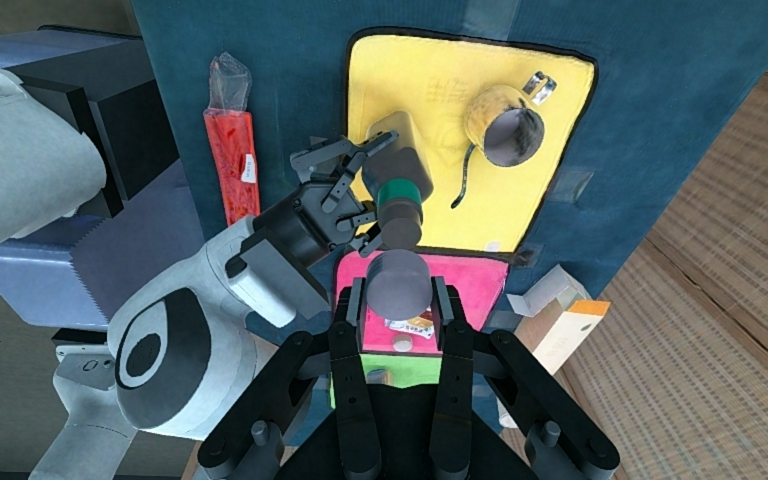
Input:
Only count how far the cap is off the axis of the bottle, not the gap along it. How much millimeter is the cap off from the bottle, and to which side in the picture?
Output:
4 mm to the left
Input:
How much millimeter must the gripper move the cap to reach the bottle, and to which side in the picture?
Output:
4 mm to the right
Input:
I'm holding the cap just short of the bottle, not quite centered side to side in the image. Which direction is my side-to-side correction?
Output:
Rightward.
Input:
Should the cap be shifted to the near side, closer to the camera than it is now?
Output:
No
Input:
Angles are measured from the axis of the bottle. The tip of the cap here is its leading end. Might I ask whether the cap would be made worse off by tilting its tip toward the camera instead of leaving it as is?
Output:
No
